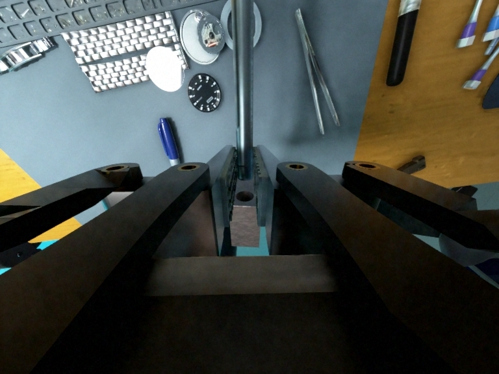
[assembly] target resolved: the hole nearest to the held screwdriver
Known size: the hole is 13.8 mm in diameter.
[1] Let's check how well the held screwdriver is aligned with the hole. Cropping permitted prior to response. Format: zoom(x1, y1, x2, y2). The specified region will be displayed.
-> zoom(200, 130, 300, 230)
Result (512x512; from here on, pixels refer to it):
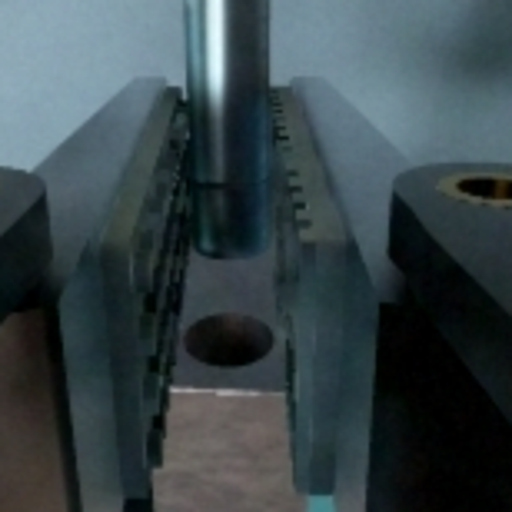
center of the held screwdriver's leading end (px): (230, 246)
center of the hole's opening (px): (228, 339)
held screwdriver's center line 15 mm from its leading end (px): (229, 141)
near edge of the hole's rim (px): (229, 367)
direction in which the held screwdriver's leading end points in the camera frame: [0.00, 0.91, 0.41]
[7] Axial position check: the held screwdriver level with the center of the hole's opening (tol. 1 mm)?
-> no
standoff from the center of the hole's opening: 16.3 mm
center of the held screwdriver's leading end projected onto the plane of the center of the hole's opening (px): (231, 339)
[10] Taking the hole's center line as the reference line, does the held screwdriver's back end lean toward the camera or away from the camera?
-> away
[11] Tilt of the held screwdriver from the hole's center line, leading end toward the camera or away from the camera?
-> toward
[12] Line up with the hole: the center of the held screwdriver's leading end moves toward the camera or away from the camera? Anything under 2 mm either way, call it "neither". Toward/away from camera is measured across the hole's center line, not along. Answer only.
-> neither
